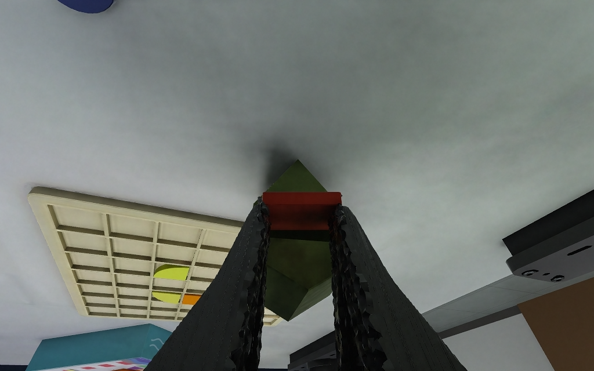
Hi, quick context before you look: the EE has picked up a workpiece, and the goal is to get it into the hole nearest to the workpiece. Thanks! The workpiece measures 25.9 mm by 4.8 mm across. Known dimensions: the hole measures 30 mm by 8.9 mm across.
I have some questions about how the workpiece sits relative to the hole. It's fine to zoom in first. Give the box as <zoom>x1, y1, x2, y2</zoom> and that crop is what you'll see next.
<zoom>190, 110, 370, 290</zoom>
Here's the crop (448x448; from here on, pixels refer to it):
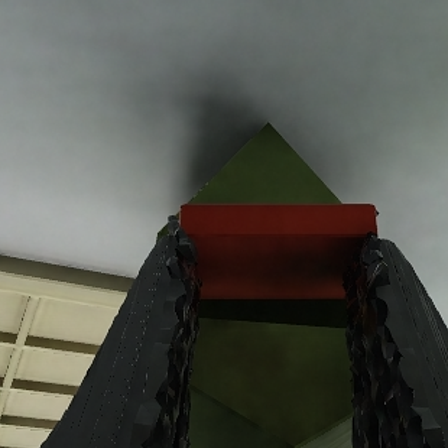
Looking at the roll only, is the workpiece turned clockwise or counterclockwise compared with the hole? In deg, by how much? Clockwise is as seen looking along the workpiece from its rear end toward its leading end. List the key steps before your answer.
Across its leading end, its midline runs from [191, 285] to [348, 285]
Matched to the hole, that would run from [191, 285] to [348, 284]
So it's rolled about 0°
=> 0°
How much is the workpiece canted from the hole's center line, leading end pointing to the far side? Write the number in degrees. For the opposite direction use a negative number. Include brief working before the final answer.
Leading end at [270, 285]
20 mm back along its center line: [276, 237]
If it were straight, that would be at [302, 207]
The difference has a component of 32.5 px to the near side
At about 5.3 px/mm, that's 32.5 / 5.3 = 6.1 mm
Its rear end leans asin(6.1 / 20) = 18° that way, so its leading end points to the far side
=> 18
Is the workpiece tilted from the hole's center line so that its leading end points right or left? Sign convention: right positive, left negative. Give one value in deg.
4
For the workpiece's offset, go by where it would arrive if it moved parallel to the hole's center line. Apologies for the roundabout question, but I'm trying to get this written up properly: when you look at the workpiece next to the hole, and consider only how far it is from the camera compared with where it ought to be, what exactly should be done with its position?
Move it farther from the camera
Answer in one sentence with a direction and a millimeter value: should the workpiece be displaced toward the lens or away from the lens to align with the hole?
It should be displaced 2.7 mm away from the lens.
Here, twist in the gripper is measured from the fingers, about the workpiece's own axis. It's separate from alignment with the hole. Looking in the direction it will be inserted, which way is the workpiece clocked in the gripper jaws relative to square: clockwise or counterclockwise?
Counterclockwise
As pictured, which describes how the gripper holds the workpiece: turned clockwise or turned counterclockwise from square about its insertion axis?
It's held turned counterclockwise from square.
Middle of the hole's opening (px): [282, 301]
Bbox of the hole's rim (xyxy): [196, 273, 368, 330]
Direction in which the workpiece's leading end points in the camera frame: [-0.04, 0.46, 0.89]
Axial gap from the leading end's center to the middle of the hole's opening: 6.6 mm
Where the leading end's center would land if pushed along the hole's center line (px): [261, 306]
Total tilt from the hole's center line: 18°
